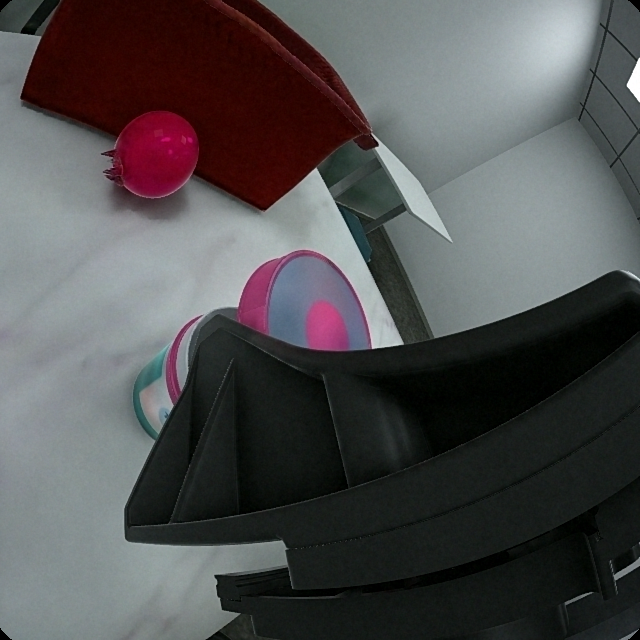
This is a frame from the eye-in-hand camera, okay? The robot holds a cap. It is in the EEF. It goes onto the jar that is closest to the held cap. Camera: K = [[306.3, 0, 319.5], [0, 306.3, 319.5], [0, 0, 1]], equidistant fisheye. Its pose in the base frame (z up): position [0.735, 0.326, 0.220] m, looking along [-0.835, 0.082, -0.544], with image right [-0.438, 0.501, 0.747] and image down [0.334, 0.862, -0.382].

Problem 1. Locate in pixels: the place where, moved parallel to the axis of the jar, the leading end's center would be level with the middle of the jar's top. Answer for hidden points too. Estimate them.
x=248, y=368
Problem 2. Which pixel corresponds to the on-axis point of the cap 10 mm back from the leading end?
x=324, y=337
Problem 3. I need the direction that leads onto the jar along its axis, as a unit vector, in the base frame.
[0.00, 0.00, -1.00]
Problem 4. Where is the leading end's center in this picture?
x=305, y=341
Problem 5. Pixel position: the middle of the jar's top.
x=247, y=368
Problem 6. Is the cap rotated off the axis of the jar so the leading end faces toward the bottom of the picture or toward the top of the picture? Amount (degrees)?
Up, 9.7°
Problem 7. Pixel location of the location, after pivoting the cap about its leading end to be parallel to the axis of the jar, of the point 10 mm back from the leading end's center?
x=323, y=333
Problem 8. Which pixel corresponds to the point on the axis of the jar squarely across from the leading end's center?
x=304, y=342
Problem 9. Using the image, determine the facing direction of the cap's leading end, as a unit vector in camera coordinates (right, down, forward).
[-0.80, 0.22, 0.56]
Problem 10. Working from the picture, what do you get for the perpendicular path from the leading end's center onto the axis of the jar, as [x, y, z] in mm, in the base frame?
[0.7, -0.3, 0.0]
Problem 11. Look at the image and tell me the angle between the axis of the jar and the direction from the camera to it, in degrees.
40.9°
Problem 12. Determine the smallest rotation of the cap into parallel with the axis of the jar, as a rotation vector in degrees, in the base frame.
[9, -2, 0]
